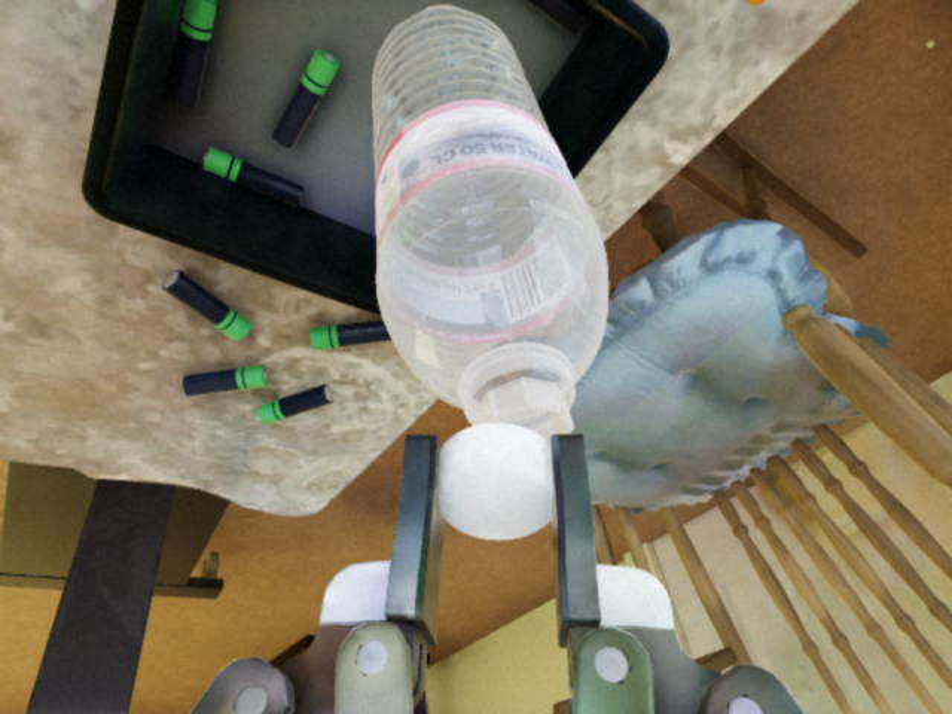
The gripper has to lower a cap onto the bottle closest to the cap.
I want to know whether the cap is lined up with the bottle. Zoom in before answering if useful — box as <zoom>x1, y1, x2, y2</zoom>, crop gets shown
<zoom>360, 340, 610, 590</zoom>
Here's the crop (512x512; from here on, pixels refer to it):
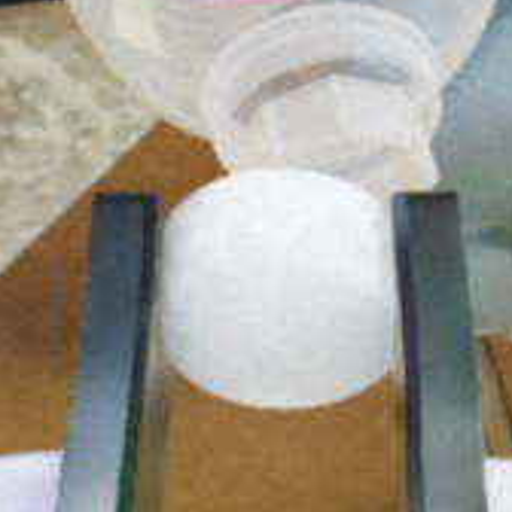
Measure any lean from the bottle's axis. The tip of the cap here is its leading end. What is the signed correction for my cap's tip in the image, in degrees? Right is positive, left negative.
-8°
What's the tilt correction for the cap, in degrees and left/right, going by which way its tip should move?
8° left
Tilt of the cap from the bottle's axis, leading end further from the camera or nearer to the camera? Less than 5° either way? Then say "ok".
further
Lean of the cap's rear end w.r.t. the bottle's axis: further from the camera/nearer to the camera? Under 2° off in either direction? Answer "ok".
nearer
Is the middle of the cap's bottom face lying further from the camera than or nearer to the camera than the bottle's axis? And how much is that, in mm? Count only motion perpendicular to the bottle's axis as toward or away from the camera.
1.1 mm further
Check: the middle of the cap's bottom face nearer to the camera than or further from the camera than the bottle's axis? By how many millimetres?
1.1 mm further
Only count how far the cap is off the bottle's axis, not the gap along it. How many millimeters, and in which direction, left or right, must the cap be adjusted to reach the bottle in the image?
7.9 mm, right
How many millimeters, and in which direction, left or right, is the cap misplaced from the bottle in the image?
7.9 mm, left
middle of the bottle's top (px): (342, 191)
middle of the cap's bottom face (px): (281, 256)
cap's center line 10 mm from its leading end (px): (280, 332)
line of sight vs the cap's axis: 49°
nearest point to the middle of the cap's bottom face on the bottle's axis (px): (353, 236)
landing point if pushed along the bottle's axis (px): (273, 211)
